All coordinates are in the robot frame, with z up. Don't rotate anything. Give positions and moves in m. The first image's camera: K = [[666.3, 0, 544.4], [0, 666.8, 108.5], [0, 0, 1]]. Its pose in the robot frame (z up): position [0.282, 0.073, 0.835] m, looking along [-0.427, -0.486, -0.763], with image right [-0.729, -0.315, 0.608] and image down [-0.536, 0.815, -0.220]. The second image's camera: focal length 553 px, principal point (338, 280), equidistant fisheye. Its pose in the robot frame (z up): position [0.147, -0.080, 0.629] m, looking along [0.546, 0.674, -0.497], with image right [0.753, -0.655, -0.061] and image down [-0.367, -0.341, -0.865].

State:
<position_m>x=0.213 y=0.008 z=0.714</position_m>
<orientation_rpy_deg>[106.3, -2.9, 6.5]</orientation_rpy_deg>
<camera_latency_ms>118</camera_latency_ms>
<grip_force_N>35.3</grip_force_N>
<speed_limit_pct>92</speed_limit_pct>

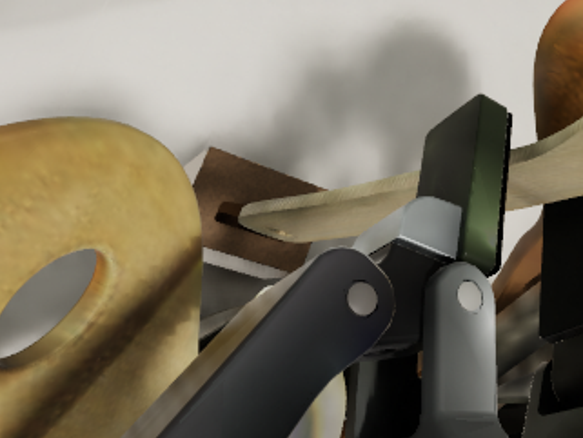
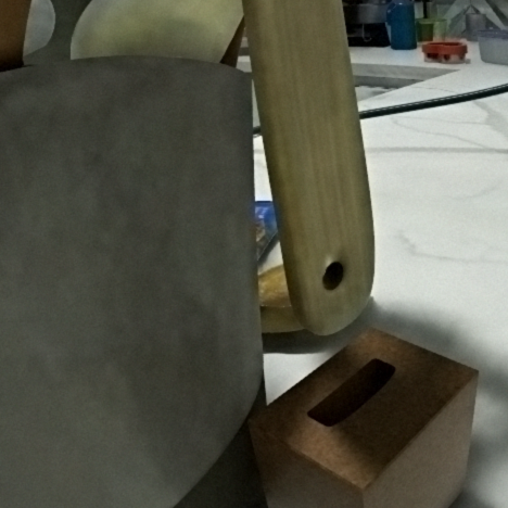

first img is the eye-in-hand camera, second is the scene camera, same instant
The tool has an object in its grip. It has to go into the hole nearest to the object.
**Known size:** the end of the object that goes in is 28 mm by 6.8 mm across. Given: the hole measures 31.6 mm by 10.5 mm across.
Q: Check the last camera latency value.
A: 118 ms

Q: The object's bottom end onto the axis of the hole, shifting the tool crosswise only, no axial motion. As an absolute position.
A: x=0.213 y=0.003 z=0.714
